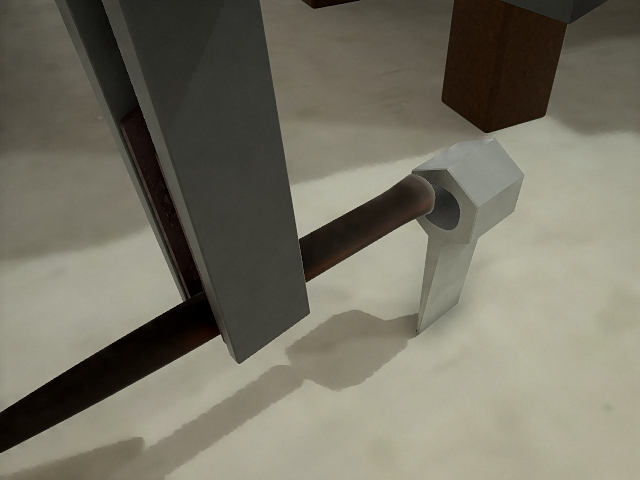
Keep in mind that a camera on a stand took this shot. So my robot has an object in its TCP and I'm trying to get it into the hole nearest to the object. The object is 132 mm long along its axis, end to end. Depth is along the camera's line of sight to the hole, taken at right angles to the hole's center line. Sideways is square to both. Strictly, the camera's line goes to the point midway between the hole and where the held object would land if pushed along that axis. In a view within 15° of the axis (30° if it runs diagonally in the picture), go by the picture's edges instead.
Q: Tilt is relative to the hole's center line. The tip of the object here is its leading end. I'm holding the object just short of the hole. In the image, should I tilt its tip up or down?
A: Up
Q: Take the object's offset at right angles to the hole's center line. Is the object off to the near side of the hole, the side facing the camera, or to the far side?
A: near
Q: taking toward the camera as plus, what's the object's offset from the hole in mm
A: +3.4 mm
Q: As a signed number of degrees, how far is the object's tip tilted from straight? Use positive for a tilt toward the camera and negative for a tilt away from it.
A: +3°
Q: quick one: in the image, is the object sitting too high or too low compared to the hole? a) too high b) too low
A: a
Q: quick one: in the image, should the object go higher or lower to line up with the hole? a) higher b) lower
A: b
